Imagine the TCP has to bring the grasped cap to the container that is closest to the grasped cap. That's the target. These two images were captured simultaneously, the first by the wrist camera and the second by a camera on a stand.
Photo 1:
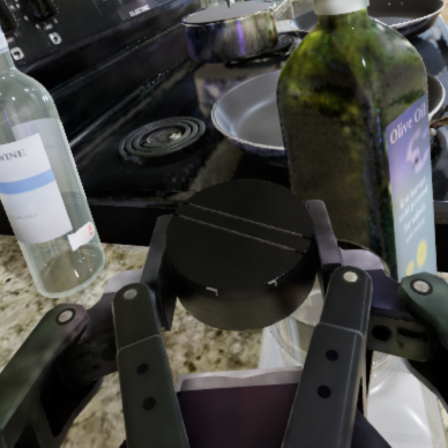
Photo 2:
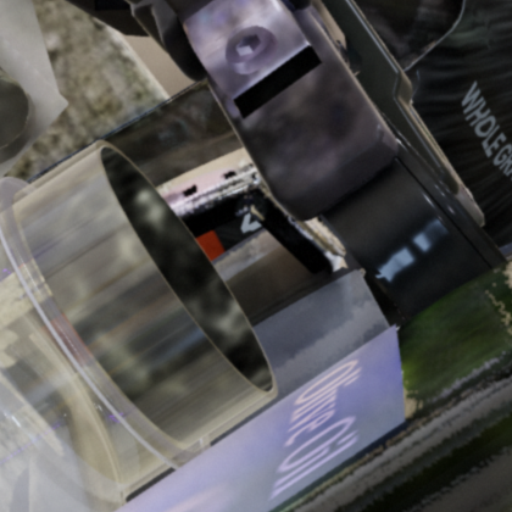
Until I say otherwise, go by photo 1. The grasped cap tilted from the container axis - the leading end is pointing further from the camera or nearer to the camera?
Further

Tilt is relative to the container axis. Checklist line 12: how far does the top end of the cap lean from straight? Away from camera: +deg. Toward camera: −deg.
-7°

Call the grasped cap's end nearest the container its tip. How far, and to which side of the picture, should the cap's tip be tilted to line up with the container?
3° to the right

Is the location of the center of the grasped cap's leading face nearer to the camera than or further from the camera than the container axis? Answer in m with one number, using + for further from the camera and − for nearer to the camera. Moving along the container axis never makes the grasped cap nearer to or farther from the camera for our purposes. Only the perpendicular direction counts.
-0.0096

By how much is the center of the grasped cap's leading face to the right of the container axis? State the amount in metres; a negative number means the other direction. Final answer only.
-0.0327
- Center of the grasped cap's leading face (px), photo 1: (243, 264)
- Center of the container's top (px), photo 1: (328, 278)
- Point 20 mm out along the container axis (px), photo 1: (323, 239)
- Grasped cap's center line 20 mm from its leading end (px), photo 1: (237, 225)
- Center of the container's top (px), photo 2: (189, 268)
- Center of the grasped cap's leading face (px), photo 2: (357, 254)
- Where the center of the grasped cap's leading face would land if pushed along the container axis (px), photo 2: (257, 320)
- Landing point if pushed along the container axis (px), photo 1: (253, 308)
